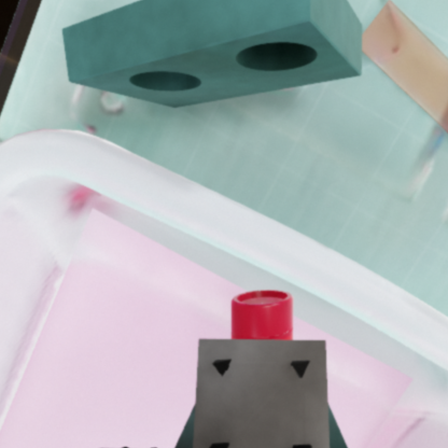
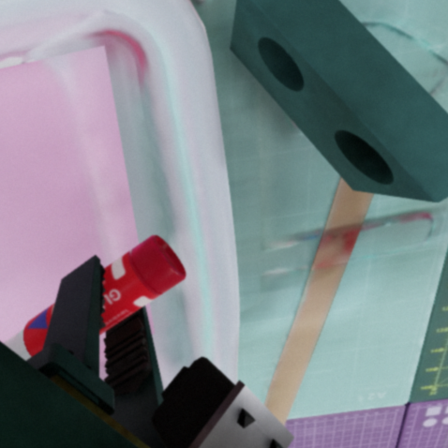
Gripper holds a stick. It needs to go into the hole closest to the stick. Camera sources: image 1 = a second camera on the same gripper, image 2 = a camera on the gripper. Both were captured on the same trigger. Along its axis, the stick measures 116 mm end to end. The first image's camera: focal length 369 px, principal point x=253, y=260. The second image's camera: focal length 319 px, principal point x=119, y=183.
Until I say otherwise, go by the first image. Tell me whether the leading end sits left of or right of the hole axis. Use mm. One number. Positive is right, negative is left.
-8.9
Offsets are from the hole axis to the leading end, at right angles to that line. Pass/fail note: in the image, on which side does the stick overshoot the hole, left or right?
Left
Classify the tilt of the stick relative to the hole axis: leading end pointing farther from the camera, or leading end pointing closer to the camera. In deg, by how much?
4° farther
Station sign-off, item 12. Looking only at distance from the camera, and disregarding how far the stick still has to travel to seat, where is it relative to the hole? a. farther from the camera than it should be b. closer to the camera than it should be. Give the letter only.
a
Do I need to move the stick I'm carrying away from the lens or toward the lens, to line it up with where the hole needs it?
I need to move it toward the lens.
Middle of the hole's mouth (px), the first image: x=276, y=58
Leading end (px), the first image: x=262, y=296
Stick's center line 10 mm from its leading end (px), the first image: x=263, y=318
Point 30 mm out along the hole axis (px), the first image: x=278, y=143
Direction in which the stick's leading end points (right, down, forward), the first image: [-0.05, -0.99, -0.14]
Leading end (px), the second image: x=170, y=255
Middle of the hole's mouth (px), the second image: x=361, y=157
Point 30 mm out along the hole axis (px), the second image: x=298, y=199
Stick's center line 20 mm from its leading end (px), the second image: x=140, y=277
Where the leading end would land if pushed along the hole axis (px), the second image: x=340, y=137
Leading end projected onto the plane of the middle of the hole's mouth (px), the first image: x=253, y=66
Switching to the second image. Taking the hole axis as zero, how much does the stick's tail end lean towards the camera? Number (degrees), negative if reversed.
3
